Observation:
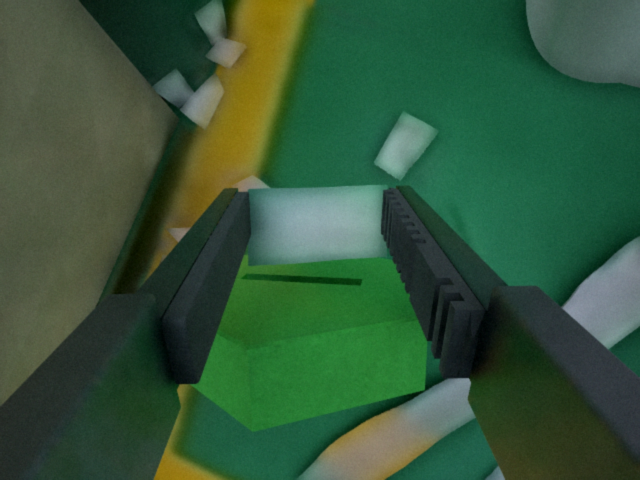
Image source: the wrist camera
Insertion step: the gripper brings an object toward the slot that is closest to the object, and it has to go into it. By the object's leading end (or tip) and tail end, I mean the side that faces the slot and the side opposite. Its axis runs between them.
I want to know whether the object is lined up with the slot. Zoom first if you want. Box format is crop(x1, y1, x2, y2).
crop(190, 70, 550, 430)
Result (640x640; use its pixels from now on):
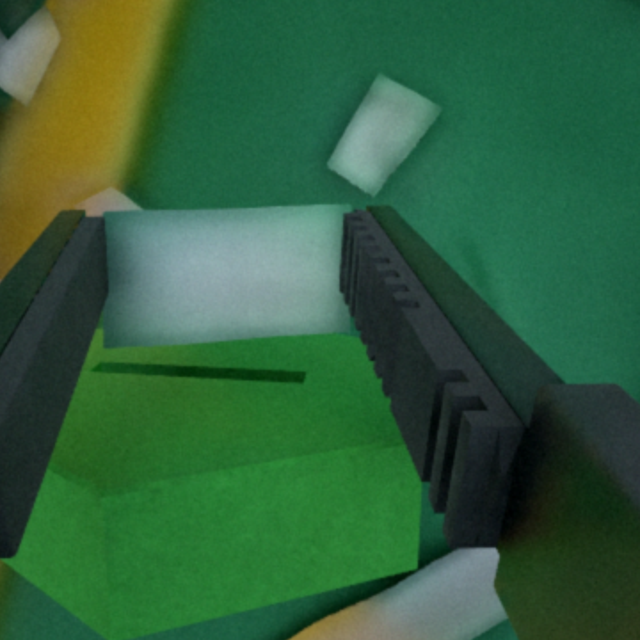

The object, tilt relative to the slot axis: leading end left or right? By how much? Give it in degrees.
0°

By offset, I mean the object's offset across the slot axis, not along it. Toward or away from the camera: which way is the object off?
Toward the camera

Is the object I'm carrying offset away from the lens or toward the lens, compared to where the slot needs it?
It's offset toward the lens.

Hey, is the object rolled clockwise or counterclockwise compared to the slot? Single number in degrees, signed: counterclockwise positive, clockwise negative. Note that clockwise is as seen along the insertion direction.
14

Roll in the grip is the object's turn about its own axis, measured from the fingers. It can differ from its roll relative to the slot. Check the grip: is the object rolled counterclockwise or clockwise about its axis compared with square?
Counterclockwise

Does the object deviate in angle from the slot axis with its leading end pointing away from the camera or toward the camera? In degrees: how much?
Toward, 1°

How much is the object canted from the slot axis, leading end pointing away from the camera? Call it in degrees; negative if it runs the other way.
-1

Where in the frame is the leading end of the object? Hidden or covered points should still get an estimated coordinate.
(227, 341)

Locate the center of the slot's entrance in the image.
(196, 371)

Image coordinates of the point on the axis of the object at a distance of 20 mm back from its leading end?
(223, 211)

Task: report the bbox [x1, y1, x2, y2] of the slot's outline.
[88, 361, 306, 383]

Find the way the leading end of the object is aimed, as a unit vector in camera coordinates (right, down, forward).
[0.03, 0.98, 0.20]

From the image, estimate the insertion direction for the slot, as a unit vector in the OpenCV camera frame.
[0.02, 0.97, 0.22]

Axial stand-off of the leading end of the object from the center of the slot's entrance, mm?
12 mm

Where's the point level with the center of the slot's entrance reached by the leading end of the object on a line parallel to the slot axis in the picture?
(228, 413)

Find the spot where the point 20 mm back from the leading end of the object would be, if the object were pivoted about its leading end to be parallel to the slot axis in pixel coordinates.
(224, 212)

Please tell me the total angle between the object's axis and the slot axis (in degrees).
1°
